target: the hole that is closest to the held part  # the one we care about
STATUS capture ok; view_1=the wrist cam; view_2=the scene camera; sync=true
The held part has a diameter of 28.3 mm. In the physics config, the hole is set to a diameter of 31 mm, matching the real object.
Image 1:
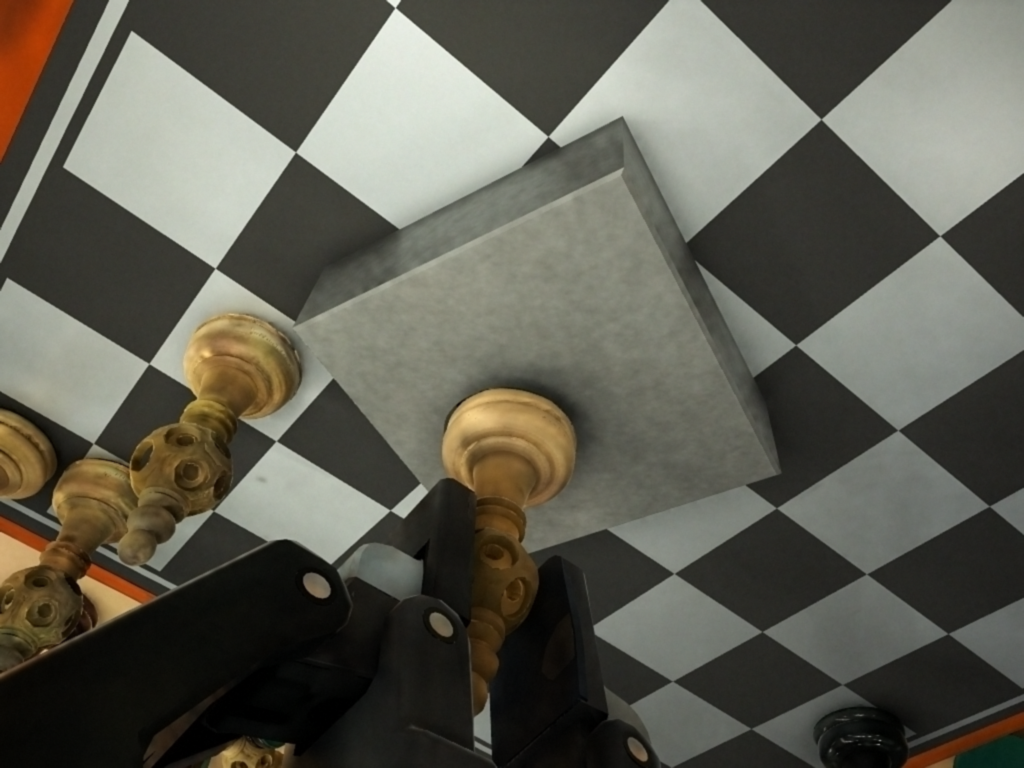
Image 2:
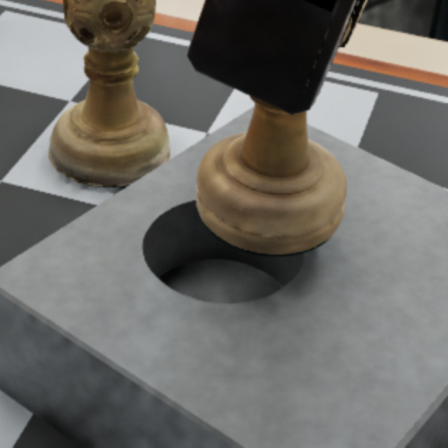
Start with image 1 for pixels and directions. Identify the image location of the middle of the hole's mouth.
[509, 440]
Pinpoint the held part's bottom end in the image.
[511, 436]
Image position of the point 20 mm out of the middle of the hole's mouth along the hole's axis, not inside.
[500, 502]
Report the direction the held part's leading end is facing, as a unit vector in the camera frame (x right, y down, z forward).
[0.10, -0.59, 0.80]
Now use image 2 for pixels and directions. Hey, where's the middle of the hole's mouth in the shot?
[223, 247]
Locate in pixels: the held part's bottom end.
[268, 210]
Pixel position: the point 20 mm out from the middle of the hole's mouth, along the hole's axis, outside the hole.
[229, 162]
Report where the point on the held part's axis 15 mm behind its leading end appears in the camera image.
[276, 144]
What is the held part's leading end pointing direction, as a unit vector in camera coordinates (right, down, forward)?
[-0.11, 0.82, 0.56]
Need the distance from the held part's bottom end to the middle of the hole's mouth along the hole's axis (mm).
8.1 mm
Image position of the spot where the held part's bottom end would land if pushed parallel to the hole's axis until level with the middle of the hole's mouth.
[265, 242]
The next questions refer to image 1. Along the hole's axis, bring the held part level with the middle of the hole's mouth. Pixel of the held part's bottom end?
[515, 413]
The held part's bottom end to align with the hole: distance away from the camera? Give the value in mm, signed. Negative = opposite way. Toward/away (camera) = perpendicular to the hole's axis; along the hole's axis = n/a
8.4
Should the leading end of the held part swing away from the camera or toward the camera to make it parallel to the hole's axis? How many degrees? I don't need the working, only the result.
Toward, 1°
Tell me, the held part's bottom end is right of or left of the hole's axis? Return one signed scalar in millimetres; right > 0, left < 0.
0.4
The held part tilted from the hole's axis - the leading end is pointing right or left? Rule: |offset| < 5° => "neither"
neither
